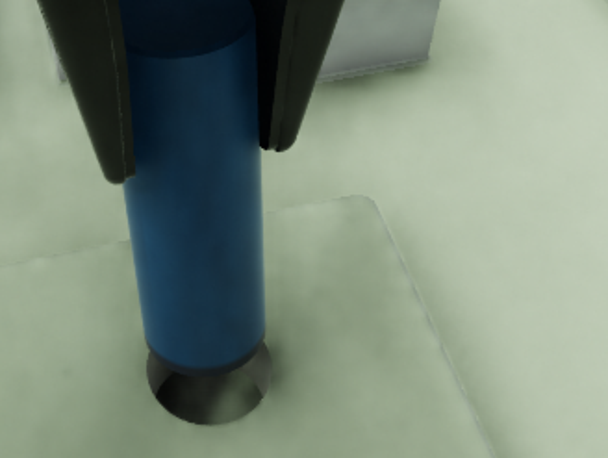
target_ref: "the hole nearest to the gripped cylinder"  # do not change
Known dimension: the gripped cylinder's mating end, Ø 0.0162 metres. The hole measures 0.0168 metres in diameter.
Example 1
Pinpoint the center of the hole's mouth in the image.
(209, 366)

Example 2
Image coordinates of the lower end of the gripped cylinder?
(205, 329)

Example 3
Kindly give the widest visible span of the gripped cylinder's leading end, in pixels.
122 px

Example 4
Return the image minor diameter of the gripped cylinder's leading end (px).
95 px

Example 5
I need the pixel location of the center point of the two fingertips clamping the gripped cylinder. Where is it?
(200, 155)

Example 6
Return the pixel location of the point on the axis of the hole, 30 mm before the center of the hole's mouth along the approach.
(210, 233)

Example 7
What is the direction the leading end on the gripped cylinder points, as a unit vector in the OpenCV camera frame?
[0.06, 0.78, 0.63]

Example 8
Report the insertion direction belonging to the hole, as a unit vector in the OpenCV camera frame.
[0.01, 0.68, 0.74]

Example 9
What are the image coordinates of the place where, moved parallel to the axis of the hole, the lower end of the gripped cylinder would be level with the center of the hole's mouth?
(205, 353)

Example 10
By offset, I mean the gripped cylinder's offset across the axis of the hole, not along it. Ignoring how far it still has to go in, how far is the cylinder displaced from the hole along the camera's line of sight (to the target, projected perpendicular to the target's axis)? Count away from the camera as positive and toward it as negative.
+2.0 mm

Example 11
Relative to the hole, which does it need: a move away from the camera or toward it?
toward

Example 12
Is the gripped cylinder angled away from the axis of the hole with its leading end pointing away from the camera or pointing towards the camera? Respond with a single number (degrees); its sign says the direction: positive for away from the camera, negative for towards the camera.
-8

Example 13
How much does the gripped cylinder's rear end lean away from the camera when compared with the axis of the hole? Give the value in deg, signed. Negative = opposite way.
8

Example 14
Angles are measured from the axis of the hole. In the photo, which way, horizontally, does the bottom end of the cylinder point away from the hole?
Right

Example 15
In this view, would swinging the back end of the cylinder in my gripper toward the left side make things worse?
Yes

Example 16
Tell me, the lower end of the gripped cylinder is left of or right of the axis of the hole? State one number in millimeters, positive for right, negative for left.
-0.6

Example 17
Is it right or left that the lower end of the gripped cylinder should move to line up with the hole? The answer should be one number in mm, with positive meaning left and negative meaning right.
-0.6

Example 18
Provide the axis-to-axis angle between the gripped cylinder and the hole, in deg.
9°
